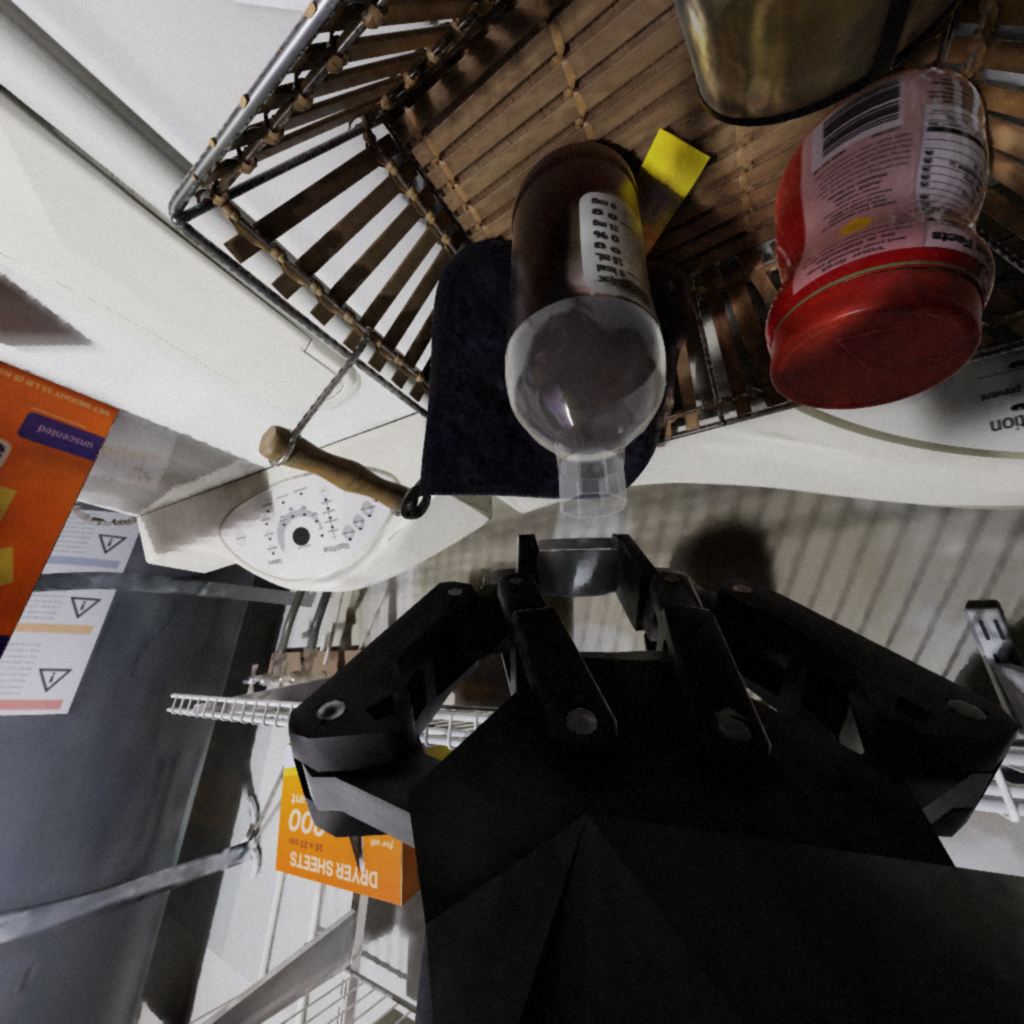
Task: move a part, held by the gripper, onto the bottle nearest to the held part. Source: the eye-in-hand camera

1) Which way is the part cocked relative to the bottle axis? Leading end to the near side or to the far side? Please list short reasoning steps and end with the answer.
If it were straight, the part would be seen about 71° from end-on
It's seen about 89° from end-on
Its tail end leans 89 - 71 = 18° to the far side, so its leading end points to the near side
=> Near side
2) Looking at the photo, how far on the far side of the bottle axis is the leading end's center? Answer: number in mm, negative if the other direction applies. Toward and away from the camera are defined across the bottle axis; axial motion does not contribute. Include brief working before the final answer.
Leading end at (577, 538), bottle at (592, 506)
Gap along the axis ≈ 10.7 mm
Pushed straight on, it lands at (575, 513)
Its miss has a component of 6.1 px to the far side
Scale that way ≈ 0.99 px/mm
Offset = 6.1 / 0.99 = 6.2 mm
=> 6.2
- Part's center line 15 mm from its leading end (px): (578, 577)
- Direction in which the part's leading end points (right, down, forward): [-0.02, -1.00, 0.09]
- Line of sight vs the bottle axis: 67°
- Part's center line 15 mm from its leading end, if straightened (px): (579, 576)
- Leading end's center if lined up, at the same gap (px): (594, 532)
